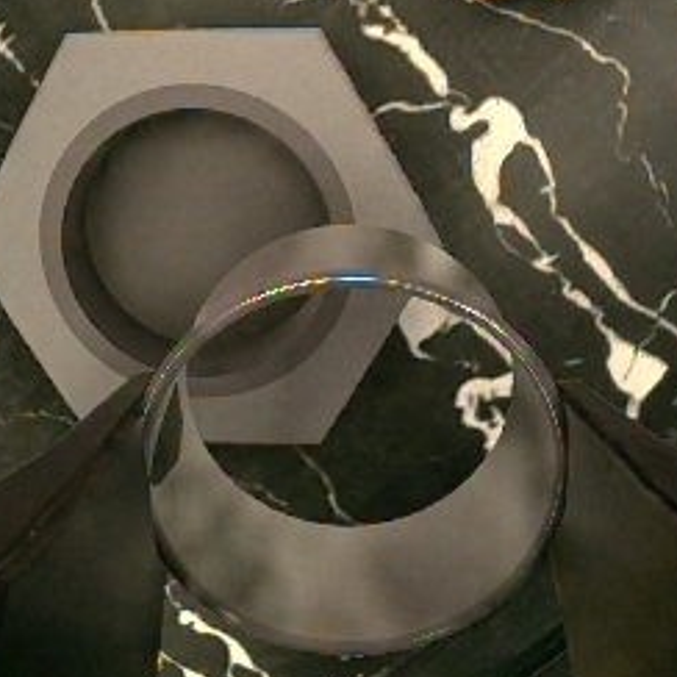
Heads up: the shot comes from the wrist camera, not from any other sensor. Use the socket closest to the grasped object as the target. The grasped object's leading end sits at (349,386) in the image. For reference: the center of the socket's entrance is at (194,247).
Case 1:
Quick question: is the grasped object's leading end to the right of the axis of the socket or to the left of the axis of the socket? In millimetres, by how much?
35.0 mm right

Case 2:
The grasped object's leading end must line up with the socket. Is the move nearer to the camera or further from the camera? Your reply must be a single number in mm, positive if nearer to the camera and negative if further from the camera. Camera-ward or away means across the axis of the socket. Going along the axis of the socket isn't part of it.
5.4

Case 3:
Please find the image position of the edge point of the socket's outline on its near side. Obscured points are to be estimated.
(226,112)

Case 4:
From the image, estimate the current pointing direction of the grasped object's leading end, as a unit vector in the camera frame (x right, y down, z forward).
[-0.03, -0.21, 0.98]

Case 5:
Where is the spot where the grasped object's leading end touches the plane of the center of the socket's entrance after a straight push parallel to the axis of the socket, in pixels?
(346,311)

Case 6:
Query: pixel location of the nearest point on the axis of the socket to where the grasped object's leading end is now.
(156,307)
